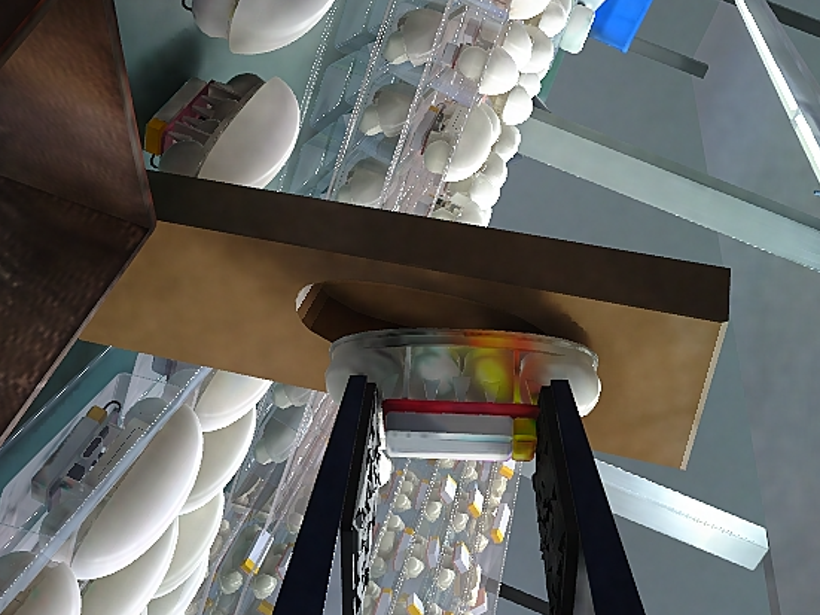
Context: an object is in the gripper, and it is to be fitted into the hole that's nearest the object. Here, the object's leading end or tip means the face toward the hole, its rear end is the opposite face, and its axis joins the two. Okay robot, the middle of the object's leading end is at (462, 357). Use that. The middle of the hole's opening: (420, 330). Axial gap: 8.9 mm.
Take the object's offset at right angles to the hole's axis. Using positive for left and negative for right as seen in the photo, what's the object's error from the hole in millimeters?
-11.1 mm
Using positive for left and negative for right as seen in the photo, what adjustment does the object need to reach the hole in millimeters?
+11.1 mm
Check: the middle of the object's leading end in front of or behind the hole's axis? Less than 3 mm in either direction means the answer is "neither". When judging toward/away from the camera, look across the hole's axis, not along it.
In front
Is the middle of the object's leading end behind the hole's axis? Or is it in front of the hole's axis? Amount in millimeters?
In front, 5.2 mm
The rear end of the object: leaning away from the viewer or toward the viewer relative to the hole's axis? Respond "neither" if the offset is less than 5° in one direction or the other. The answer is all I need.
Away
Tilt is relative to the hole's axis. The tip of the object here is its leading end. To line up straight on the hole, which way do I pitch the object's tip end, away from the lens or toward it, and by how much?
Away from the lens, 10°
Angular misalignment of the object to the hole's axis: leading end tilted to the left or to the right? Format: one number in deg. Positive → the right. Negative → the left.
-15
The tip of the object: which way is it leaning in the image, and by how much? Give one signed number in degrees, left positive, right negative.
15°
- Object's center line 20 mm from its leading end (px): (459, 435)
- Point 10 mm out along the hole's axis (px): (409, 357)
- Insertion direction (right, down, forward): [0.28, -0.60, 0.75]
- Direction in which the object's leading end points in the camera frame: [0.07, -0.78, 0.62]
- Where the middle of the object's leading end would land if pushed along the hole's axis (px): (471, 332)
